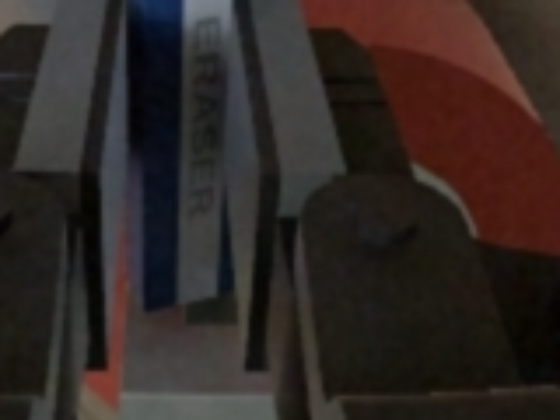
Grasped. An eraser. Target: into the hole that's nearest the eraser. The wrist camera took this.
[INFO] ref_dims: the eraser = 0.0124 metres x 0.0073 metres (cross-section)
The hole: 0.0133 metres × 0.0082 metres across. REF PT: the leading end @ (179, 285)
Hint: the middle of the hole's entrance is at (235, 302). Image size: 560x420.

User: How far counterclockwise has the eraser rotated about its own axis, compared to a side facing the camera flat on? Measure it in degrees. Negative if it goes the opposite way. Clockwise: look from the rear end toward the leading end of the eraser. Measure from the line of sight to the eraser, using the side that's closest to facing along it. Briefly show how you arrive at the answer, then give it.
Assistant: Across its leading end, its midline runs from (133, 297) to (224, 274)
Square to the camera, that would run from (131, 284) to (228, 286)
So it's rolled about 22° counterclockwise
=> 22
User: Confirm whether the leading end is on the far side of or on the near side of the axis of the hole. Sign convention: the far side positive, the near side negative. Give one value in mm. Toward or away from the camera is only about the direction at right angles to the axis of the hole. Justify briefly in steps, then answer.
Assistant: Leading end at (179, 285), hole at (235, 302)
Gap along the axis ≈ 2.6 mm
Pushed straight in, it lands at (179, 300)
Its miss has a component of 0.3 px to the far side
Scale that way ≈ 5.18 px/mm
Offset = 0.3 / 5.18 = 0.1 mm
=> 0.1
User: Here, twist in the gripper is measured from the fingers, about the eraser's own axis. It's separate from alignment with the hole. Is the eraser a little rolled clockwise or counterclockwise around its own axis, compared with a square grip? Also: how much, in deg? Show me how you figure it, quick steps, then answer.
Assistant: Across its leading end, its midline runs from (133, 297) to (224, 274)
Square in the fingers, that would run from (131, 285) to (228, 285)
So it's rolled about 21° counterclockwise
=> counterclockwise, 21°
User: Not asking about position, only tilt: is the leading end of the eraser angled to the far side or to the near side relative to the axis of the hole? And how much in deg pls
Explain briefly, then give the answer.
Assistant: If it were straight, the eraser would be seen about 48° from end-on
It's seen about 46° from end-on
Its rear end leans 48 - 46 = 2° to the near side, so its leading end points to the far side
=> far side, 2°
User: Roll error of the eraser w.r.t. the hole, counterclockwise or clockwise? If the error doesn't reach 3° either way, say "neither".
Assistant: counterclockwise
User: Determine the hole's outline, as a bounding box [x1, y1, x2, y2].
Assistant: [183, 281, 289, 324]
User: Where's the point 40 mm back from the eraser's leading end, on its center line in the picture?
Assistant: (186, 9)
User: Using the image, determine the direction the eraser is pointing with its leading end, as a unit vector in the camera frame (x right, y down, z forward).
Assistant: [-0.01, 0.89, 0.45]
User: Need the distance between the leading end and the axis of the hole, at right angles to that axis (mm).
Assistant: 7.2 mm
